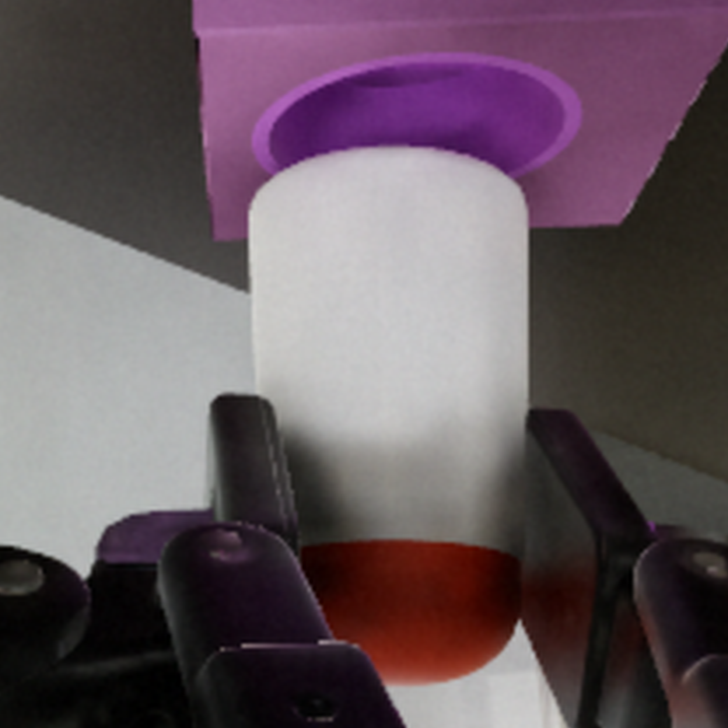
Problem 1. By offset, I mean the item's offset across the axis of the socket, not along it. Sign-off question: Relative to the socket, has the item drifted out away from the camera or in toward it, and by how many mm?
Out away from the camera, 10.4 mm

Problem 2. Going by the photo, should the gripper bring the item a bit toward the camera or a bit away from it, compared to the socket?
A bit toward the camera, 10.4 mm.

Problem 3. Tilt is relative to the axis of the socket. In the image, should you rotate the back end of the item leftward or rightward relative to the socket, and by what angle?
Rightward, 3°

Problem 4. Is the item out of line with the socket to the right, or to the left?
left

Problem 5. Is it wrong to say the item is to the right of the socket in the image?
Yes

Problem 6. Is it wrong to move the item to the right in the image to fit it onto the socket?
No
